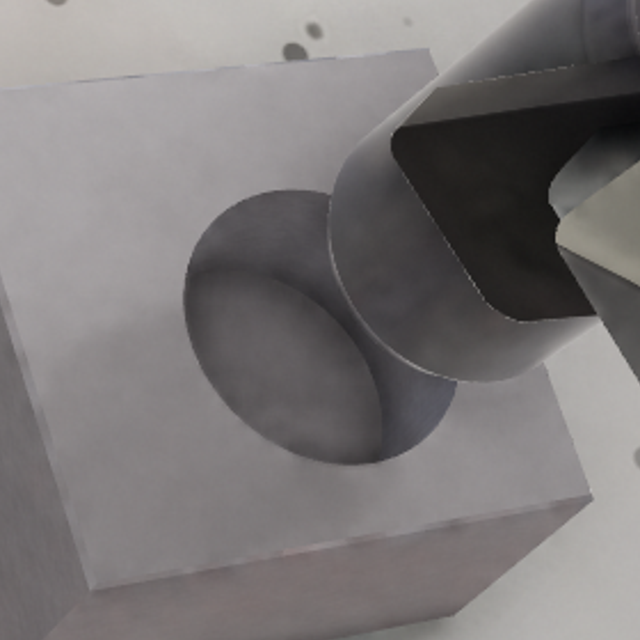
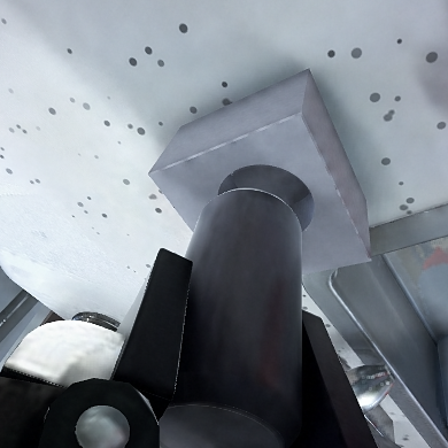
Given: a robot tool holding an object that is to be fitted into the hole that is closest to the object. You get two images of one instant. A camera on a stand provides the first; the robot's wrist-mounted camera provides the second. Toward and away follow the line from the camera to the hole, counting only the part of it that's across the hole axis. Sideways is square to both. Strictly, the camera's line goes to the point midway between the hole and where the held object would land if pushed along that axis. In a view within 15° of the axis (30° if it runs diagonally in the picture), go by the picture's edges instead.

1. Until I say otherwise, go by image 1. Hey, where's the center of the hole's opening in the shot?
[324, 324]
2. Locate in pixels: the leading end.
[435, 262]
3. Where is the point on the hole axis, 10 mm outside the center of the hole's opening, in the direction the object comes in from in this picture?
[366, 281]
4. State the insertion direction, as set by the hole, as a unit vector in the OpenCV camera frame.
[-0.45, 0.45, 0.77]
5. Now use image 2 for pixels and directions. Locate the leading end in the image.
[250, 223]
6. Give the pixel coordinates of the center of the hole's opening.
[264, 205]
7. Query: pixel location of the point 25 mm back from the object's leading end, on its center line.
[238, 294]
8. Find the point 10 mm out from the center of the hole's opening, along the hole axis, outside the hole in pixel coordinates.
[259, 227]
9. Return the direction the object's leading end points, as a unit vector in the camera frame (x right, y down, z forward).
[0.12, -0.57, 0.81]
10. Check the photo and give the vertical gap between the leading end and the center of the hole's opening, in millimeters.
14.5
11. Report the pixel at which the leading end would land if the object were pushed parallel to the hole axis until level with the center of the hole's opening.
[259, 192]
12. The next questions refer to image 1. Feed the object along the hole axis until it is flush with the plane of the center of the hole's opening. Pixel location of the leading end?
[373, 325]
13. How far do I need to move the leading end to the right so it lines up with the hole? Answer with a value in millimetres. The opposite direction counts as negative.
-3.6
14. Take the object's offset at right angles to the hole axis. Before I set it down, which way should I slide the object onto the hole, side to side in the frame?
Left
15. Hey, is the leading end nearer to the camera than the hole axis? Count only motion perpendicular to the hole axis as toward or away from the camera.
No
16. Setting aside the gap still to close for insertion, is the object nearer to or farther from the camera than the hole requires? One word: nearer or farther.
farther
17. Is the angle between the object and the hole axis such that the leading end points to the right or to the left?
Left
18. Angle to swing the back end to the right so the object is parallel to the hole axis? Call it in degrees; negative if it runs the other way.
-5.1
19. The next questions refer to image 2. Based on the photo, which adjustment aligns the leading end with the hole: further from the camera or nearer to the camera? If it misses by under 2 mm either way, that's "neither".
Further
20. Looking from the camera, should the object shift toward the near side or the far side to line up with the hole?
Far side
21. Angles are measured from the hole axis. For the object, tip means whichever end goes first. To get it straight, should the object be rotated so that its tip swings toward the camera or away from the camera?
Toward the camera
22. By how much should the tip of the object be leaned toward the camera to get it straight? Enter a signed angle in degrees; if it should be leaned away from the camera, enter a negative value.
4.2°
